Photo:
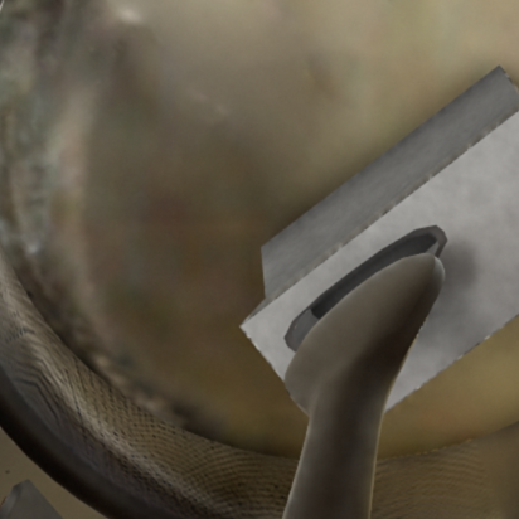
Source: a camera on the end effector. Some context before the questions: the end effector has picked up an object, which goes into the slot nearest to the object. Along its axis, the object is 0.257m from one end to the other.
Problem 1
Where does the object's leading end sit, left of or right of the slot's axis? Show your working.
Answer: Leading end at (371,288), slot at (364,289)
Gap along the axis ≈ 4.4 mm
Pushed straight in, it lands at (373,284)
Its miss has a component of 8.9 px right
Scale that way ≈ 4.44 px/mm
Offset = 8.9 / 4.44 = 2.0 mm
Answer: Right
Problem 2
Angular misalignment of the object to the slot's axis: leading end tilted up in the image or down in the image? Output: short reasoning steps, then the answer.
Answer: Leading end at (371,288)
50 mm back along its center line: (355,355)
If it were straight, that would be at (344,340)
The difference has a component of 15.6 px down in the image
At about 5.4 px/mm, that's 15.6 / 5.4 = 2.9 mm
Its back end leans asin(2.9 / 50) = 3° that way, so its leading end points up in the image
Answer: Up
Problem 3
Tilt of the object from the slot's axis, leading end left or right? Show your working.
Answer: Leading end at (371,288)
50 mm back along its center line: (355,355)
If it were straight, that would be at (344,340)
The difference has a component of 10.6 px right
At about 5.52 px/mm, that's 10.6 / 5.52 = 1.9 mm
Its back end leans asin(1.9 / 50) = 2° that way, so its leading end points left
Answer: Left
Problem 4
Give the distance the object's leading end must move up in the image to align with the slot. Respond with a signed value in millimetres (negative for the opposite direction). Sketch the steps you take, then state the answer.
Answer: Leading end at (371,288), slot at (364,289)
Gap along the axis ≈ 4.4 mm
Pushed straight in, it lands at (373,284)
Its miss has a component of 5.6 px up in the image
Scale that way ≈ 4.38 px/mm
Offset = 5.6 / 4.38 = 1.3 mm
Answer: -1.3
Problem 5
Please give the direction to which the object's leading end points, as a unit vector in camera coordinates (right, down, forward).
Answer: [0.10, -0.24, 0.97]
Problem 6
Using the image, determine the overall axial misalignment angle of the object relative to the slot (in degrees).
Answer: 4
